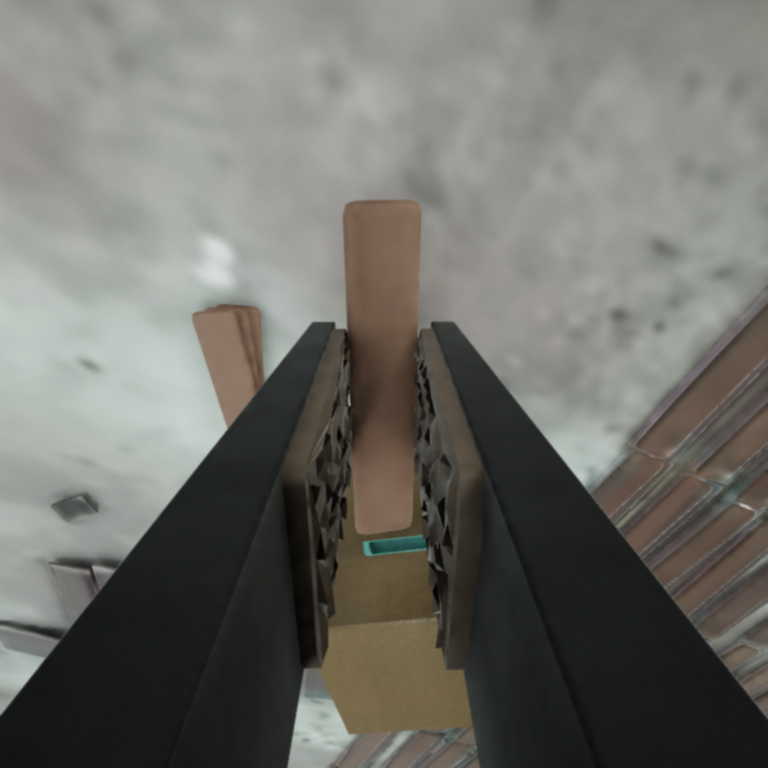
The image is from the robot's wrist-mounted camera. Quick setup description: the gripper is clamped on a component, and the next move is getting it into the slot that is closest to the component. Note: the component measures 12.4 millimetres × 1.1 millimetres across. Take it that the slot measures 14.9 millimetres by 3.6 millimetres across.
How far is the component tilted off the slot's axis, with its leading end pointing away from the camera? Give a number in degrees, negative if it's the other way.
-3
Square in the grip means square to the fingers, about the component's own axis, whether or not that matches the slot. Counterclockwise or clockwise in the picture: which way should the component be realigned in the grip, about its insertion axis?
clockwise
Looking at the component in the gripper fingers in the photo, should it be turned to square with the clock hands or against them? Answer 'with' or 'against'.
with
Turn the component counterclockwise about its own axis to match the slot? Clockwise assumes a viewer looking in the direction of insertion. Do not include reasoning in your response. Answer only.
no
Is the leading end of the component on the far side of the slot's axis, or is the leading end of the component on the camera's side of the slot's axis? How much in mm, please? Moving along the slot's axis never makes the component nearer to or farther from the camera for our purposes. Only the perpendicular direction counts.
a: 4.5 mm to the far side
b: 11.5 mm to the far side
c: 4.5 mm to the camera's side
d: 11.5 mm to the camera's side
c
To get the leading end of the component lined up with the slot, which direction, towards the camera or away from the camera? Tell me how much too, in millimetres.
4.5 mm away
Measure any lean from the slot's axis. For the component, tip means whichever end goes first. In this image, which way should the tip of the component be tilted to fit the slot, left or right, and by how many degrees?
Right, 11 degrees
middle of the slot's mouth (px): (399, 544)
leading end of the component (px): (384, 531)
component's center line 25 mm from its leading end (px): (384, 430)
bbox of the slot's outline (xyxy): [368, 535, 430, 554]
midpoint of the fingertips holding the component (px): (383, 391)
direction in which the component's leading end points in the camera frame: [0.00, 0.91, 0.42]
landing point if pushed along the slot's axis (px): (392, 563)
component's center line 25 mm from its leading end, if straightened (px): (359, 438)
